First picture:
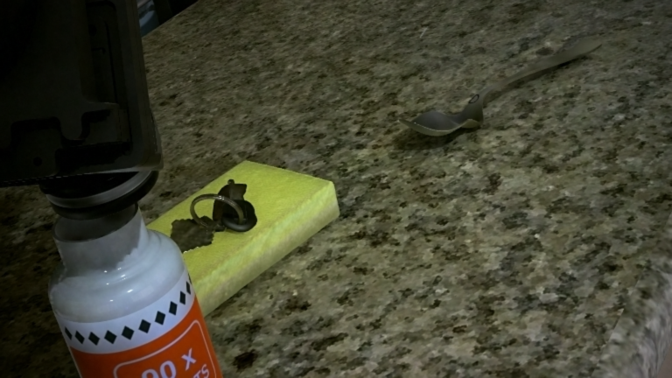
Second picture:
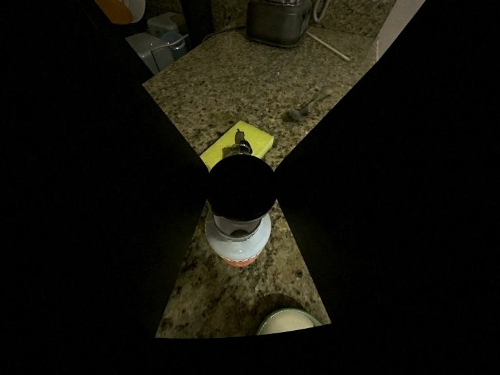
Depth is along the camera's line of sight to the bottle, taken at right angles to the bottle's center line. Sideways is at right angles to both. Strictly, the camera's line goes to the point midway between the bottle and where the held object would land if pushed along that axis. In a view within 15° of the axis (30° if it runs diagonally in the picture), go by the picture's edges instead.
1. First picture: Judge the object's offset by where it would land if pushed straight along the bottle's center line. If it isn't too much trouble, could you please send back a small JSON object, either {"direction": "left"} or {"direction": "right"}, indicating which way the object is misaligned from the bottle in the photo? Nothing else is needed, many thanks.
{"direction": "right"}
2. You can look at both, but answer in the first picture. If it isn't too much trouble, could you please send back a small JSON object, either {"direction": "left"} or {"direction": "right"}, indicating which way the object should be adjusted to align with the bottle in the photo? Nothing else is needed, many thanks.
{"direction": "left"}
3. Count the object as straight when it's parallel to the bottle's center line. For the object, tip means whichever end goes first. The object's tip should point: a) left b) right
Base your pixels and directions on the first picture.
a
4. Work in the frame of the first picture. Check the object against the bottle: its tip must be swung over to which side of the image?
Left
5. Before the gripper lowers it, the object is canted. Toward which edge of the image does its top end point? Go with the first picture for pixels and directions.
Left
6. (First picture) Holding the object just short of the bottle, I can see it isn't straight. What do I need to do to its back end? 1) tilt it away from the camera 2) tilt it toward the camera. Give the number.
1
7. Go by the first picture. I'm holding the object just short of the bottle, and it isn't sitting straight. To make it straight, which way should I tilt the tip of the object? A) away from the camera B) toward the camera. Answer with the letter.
B
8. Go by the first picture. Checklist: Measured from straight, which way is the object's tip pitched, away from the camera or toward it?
The tip is pitched 6° away from the camera.
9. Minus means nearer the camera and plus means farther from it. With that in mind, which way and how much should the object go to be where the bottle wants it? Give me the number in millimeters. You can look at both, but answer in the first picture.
-8.0 mm
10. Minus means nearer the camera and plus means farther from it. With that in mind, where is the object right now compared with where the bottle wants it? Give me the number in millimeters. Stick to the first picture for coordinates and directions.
+8.0 mm
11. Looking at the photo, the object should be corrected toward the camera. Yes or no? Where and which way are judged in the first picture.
Yes
